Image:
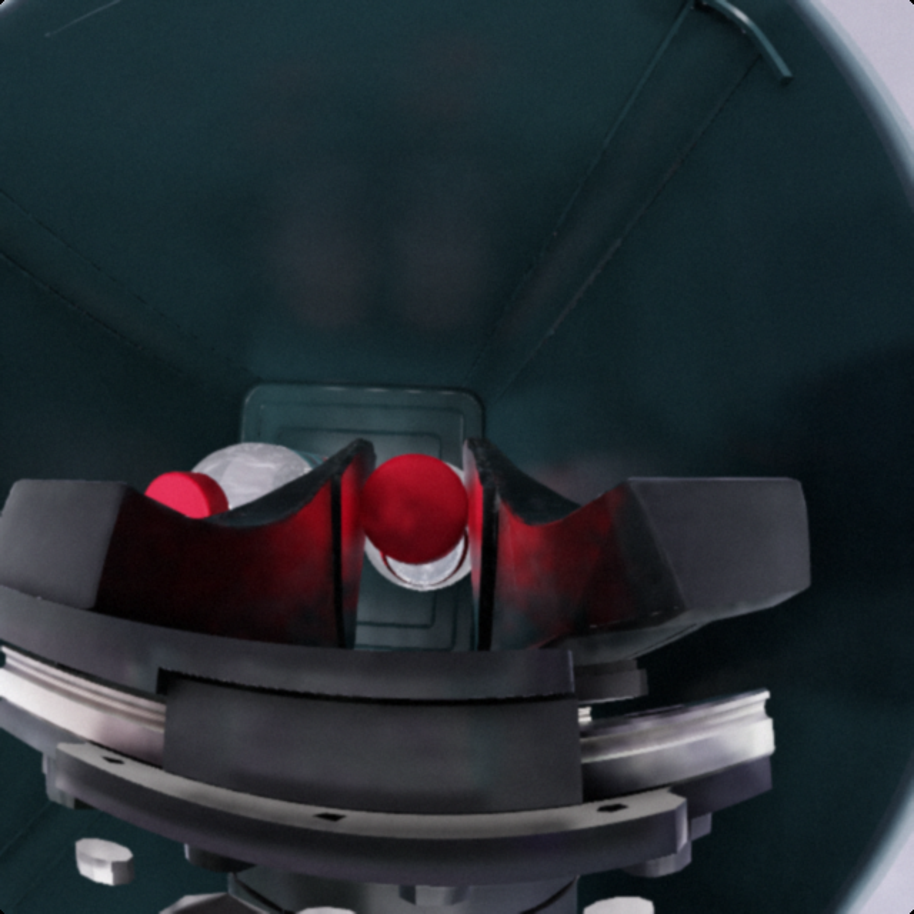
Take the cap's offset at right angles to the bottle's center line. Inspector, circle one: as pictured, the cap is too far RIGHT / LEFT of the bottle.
Left
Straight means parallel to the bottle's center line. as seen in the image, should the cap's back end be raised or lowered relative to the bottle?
it should be lowered.
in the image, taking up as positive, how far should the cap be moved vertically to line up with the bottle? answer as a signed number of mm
-11.6 mm
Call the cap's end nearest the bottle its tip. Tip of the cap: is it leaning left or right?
Right.
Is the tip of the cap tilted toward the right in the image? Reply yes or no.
yes
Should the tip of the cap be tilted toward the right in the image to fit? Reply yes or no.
no
